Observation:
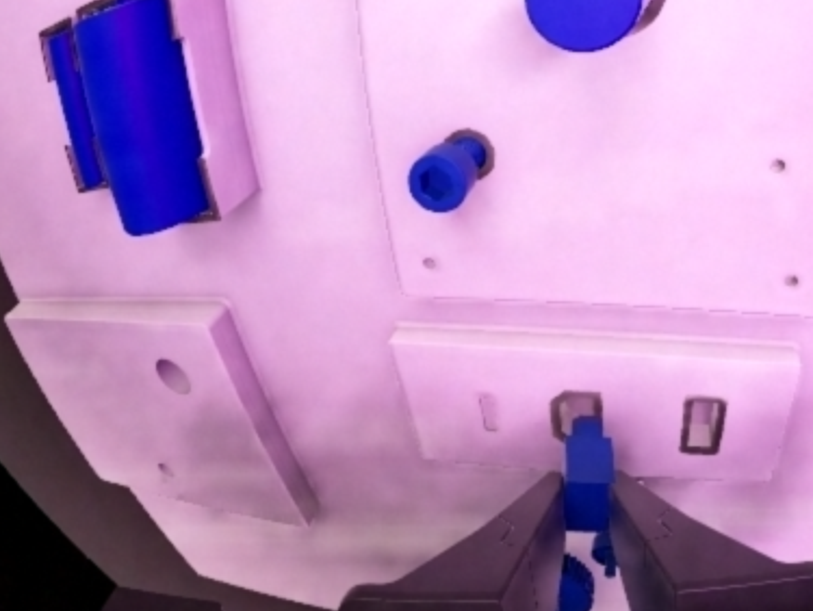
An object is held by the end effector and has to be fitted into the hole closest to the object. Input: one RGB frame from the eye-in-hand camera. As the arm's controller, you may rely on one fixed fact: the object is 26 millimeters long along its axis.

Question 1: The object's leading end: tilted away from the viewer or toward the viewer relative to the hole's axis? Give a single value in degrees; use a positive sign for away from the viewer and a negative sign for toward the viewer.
1.9
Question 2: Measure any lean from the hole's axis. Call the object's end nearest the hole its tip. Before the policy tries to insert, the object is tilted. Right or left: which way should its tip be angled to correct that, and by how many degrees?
Right, 8.2 degrees
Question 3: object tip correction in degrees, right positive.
8.2
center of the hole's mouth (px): (576, 420)
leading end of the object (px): (583, 436)
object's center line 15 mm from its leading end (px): (585, 475)
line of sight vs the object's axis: 45.4 degrees
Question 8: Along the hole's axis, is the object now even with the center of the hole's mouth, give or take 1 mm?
no
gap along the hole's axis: 6 mm
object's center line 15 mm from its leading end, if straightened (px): (577, 475)
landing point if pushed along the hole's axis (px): (586, 420)
